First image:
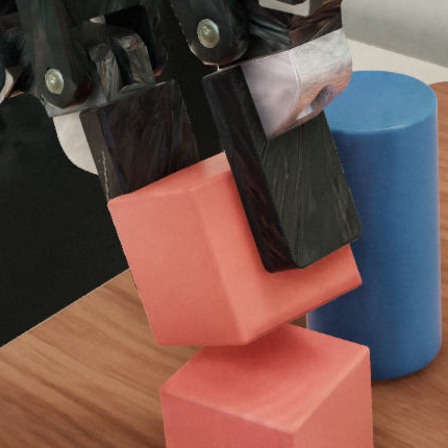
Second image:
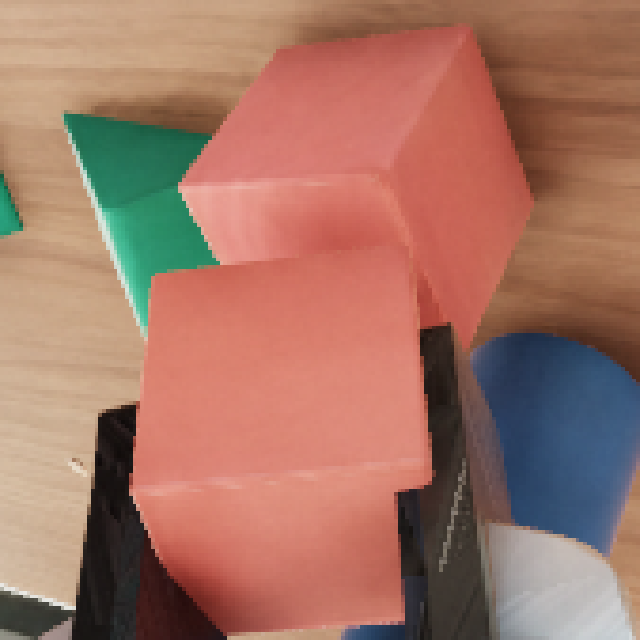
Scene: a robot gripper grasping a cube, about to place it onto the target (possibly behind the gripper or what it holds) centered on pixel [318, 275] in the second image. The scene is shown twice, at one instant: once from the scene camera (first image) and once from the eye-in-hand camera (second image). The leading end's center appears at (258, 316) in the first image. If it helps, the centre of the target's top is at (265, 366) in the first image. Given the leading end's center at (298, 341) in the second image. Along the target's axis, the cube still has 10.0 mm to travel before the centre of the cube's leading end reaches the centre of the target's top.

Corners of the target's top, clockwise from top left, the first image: (156, 387), (241, 307), (372, 345), (292, 433)
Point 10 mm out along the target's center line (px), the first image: (261, 321)
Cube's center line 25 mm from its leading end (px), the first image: (215, 190)
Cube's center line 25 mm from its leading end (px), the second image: (303, 526)
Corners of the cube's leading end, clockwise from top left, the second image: (149, 269), (411, 238), (430, 405), (203, 428)
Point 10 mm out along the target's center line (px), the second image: (284, 332)
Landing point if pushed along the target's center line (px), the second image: (332, 283)
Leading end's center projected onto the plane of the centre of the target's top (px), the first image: (262, 360)
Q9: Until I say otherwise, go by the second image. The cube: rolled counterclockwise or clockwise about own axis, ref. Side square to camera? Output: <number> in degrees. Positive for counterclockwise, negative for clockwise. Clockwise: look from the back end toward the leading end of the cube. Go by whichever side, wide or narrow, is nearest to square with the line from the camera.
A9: +7
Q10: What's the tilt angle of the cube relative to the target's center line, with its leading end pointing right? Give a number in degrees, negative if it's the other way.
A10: -23
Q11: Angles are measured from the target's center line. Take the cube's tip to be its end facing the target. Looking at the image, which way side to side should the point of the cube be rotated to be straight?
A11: Right
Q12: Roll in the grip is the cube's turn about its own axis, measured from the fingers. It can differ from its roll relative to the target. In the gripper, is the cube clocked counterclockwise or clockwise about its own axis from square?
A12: Clockwise
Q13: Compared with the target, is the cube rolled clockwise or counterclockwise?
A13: Clockwise
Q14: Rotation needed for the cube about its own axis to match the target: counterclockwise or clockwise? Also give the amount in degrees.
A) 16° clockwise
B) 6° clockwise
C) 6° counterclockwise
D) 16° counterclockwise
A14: D
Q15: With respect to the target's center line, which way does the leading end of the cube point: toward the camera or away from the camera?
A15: Away
